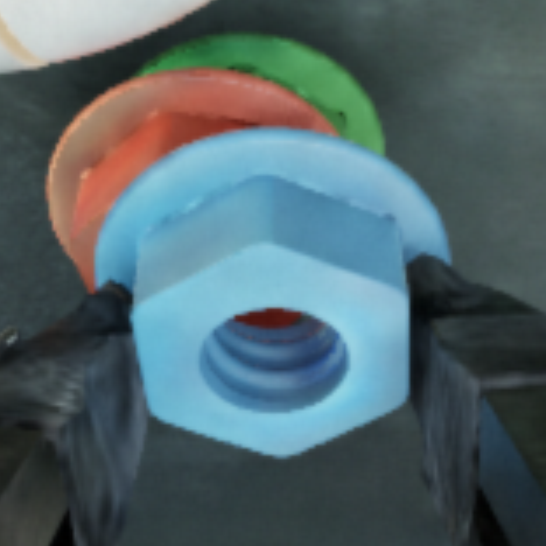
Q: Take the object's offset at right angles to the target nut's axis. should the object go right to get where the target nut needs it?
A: no

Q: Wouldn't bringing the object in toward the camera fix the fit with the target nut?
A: No

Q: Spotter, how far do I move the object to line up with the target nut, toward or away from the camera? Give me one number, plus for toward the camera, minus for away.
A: -3 mm
